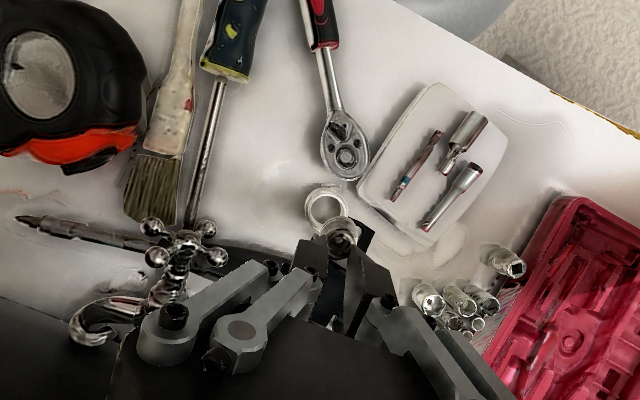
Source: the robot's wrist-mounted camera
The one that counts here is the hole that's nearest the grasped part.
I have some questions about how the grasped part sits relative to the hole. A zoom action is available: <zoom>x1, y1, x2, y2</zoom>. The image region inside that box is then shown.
<zoom>260, 170, 370, 280</zoom>
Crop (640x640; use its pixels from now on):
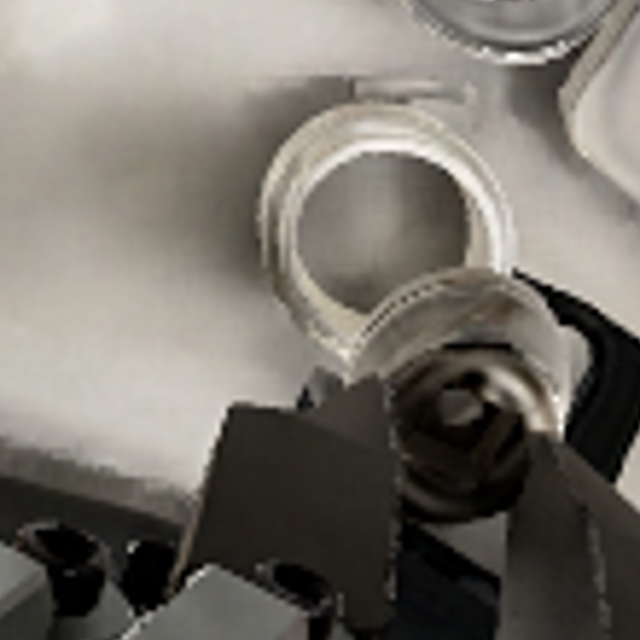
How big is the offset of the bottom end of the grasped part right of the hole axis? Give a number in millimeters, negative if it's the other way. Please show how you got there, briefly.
Leading end at (453, 362), hole at (390, 250)
Gap along the axis ≈ 24.6 mm
Pushed straight in, it lands at (423, 319)
Its miss has a component of 32.4 px right
Scale that way ≈ 9.44 px/mm
Offset = 32.4 / 9.44 = 3.4 mm
So: +3.4
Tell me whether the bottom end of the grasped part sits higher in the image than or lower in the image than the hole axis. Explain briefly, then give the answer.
Leading end at (453, 362), hole at (390, 250)
Gap along the axis ≈ 24.6 mm
Pushed straight in, it lands at (423, 319)
Its miss has a component of 69.0 px down in the image
Scale that way ≈ 9.39 px/mm
Offset = 69.0 / 9.39 = 7.3 mm
So: Lower
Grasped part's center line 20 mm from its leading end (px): (463, 413)
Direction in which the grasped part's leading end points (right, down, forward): [0.00, -0.13, 0.99]
